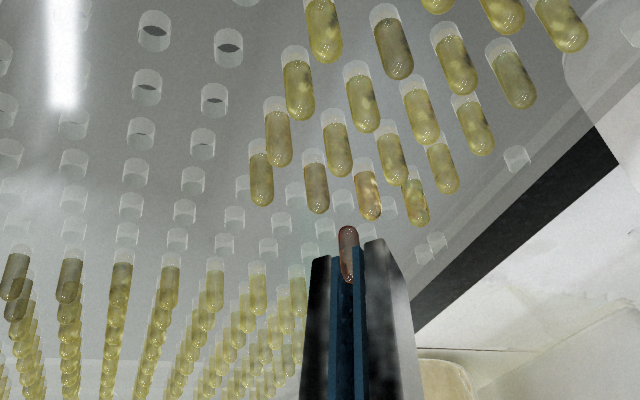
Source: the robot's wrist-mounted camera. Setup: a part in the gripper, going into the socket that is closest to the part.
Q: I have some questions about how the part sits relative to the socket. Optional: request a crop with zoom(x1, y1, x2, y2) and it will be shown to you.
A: zoom(250, 160, 410, 320)
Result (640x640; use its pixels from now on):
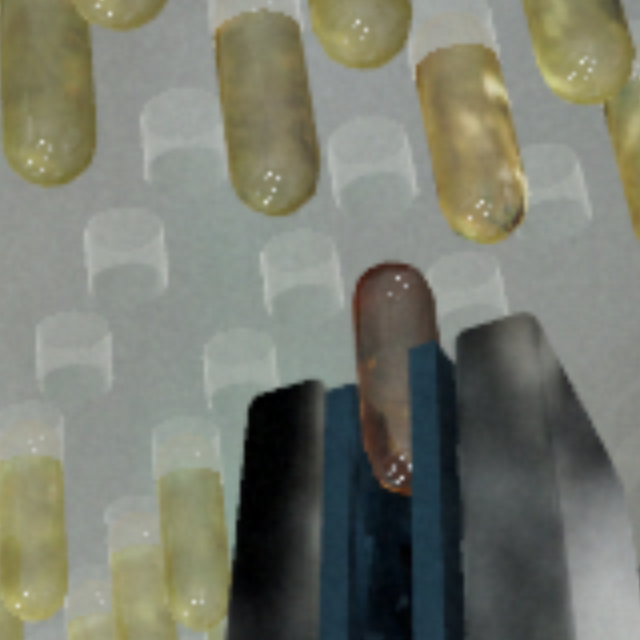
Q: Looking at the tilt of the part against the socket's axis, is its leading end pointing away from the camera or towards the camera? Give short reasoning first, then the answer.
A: If it were straight, the part would be seen about 57° from end-on
It's seen about 49° from end-on
Its rear end leans 57 - 49 = 8° towards the camera, so its leading end points away from the camera
=> Away
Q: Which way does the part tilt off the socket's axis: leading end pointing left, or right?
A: Right
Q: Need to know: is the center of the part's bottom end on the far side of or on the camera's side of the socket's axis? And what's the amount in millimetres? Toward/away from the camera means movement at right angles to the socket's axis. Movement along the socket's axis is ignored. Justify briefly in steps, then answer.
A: Leading end at x=389, y=270, socket at x=376, y=196
Gap along the axis ≈ 8.0 mm
Pushed straight in, it lands at x=375, y=185
Its miss has a component of 11.5 px towards the camera
Scale that way ≈ 7.55 px/mm
Offset = 11.5 / 7.55 = 1.5 mm
=> 1.5 mm to the camera's side
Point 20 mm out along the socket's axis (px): x=414, y=421
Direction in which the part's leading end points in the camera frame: [-0.04, -0.71, 0.70]
